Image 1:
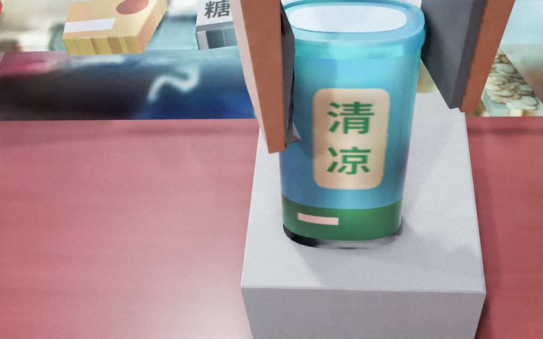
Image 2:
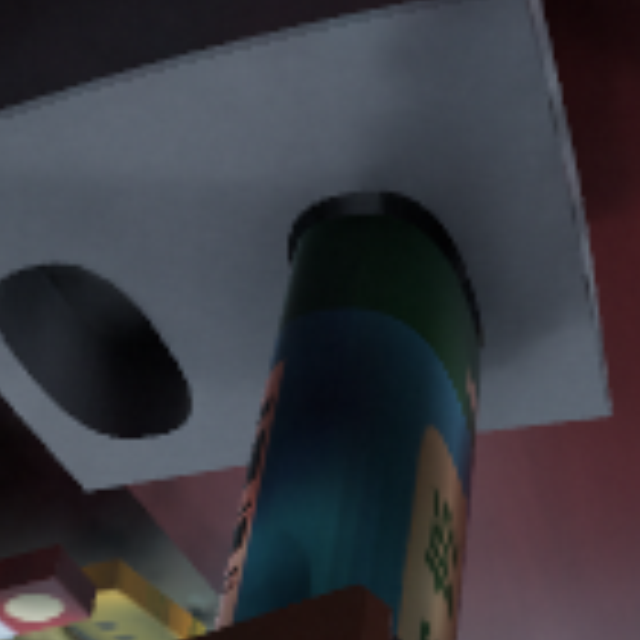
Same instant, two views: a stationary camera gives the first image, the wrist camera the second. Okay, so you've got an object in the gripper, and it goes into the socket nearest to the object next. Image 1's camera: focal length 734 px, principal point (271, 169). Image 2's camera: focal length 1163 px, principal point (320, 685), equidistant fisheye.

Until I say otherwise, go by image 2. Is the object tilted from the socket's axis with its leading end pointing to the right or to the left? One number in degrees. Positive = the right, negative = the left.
6
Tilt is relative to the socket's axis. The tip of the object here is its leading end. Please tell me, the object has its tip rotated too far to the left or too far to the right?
Too far to the right.
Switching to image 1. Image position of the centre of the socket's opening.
(342, 221)
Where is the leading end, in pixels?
(341, 215)
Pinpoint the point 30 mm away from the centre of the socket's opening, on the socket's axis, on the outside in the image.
(340, 164)
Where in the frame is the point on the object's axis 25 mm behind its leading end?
(342, 162)
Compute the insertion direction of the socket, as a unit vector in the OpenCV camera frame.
[0.09, 0.63, 0.77]
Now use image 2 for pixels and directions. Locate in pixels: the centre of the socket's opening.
(389, 302)
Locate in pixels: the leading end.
(391, 324)
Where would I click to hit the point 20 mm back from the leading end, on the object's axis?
(373, 448)
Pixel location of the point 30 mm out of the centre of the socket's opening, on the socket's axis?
(388, 494)
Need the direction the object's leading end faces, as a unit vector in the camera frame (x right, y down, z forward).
[0.14, -0.91, 0.40]
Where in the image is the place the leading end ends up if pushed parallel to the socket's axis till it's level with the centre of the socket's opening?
(391, 304)
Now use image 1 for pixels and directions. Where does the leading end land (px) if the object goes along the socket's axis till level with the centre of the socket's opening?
(341, 221)
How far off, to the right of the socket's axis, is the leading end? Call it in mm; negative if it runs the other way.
0
